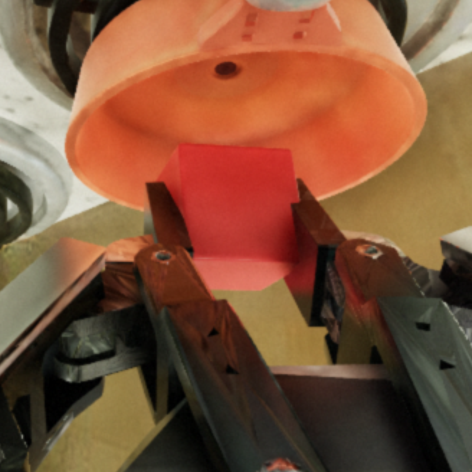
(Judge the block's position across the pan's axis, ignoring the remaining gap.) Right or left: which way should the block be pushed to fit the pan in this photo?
It should be pushed to the right.
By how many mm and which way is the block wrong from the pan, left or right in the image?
5.8 mm left
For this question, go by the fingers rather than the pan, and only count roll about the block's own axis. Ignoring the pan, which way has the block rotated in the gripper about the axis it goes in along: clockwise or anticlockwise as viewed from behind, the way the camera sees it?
clockwise
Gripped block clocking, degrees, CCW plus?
-10°
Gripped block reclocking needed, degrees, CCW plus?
+10°
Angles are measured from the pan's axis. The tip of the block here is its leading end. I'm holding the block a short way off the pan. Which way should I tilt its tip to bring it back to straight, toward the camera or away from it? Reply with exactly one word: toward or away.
away
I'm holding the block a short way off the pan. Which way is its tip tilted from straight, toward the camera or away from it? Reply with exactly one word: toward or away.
toward
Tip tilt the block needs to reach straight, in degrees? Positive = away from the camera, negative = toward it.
+3°
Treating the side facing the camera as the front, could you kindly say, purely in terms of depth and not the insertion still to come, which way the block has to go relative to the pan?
Toward the front
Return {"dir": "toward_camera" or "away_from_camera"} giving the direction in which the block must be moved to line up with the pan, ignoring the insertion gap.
{"dir": "toward_camera"}
